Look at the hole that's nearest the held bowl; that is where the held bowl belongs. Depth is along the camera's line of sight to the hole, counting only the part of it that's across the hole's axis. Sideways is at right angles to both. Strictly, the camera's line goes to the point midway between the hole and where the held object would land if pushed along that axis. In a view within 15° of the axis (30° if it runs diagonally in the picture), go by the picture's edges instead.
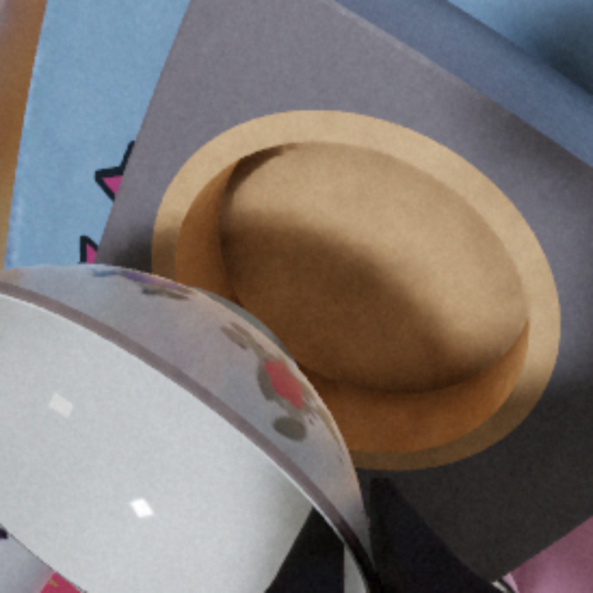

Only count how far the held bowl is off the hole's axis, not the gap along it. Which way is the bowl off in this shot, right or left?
It's off to the left.
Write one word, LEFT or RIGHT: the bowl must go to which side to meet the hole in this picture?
RIGHT
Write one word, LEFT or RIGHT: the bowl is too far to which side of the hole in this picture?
LEFT
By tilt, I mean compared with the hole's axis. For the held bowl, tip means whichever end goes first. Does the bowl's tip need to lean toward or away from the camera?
It needs to lean away from the camera.
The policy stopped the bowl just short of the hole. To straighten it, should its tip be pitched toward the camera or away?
Its tip should be pitched away from the camera.
